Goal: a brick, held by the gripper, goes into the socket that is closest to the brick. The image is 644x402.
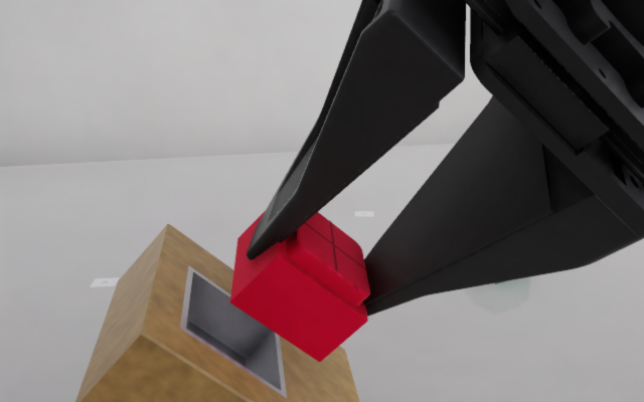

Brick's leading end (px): [276, 297]
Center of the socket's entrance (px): [234, 328]
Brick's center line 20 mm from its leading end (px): [323, 253]
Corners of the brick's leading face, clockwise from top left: [237, 238], [315, 293], [319, 362], [229, 302]
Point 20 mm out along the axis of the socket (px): [279, 280]
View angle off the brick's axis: 62 degrees
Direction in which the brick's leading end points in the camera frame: [-0.68, 0.66, 0.32]
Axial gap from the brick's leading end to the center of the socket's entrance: 15.1 mm
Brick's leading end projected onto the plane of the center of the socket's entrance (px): [243, 333]
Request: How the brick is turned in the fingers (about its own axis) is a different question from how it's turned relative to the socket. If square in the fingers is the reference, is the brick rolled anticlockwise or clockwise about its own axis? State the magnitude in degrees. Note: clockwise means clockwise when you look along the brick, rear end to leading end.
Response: Anticlockwise, 1 degree
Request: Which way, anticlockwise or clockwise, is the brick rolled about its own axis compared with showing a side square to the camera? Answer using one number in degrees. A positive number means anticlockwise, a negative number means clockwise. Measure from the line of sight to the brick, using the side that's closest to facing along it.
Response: 26
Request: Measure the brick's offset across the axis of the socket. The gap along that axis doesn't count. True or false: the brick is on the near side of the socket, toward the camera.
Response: False
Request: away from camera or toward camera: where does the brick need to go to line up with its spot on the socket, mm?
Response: toward camera, 1.3 mm
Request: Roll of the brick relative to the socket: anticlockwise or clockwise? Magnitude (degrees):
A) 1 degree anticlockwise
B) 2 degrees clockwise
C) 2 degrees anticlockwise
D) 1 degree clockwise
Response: C
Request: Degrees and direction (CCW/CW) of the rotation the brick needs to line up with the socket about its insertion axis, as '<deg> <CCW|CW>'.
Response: 2 CW
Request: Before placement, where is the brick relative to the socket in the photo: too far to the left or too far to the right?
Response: It's too far to the right.
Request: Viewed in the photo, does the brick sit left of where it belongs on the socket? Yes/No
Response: No
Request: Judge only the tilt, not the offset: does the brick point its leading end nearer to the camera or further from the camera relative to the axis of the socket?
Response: Further
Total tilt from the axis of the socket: 9 degrees
